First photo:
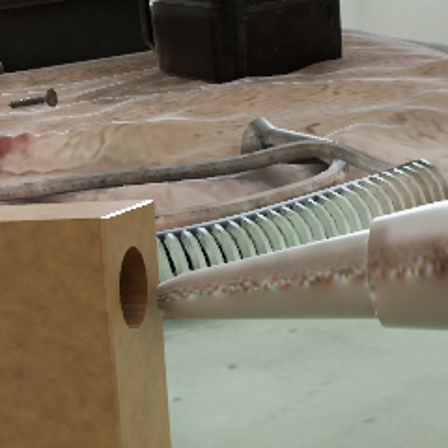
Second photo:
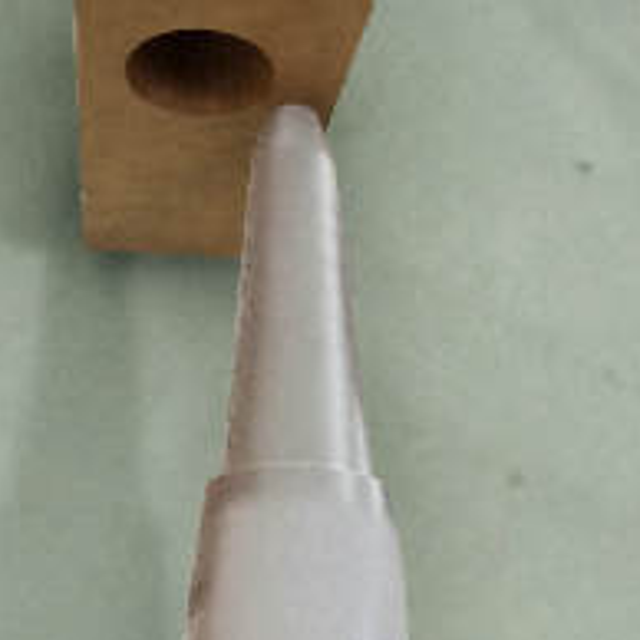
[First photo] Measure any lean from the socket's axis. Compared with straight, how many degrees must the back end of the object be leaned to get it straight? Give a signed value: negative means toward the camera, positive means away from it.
+4°
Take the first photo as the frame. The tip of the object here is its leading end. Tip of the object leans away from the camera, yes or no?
Yes
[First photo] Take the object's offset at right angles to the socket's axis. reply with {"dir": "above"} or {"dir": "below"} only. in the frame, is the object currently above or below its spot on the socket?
{"dir": "below"}
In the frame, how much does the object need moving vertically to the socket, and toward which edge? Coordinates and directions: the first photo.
2 mm, toward the top edge
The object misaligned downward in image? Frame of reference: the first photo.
Yes
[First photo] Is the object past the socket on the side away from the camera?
Yes
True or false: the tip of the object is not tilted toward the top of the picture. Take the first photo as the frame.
True
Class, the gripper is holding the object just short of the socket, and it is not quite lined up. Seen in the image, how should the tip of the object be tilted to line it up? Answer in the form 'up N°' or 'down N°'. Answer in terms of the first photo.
up 5°
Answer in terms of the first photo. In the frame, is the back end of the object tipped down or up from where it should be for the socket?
up
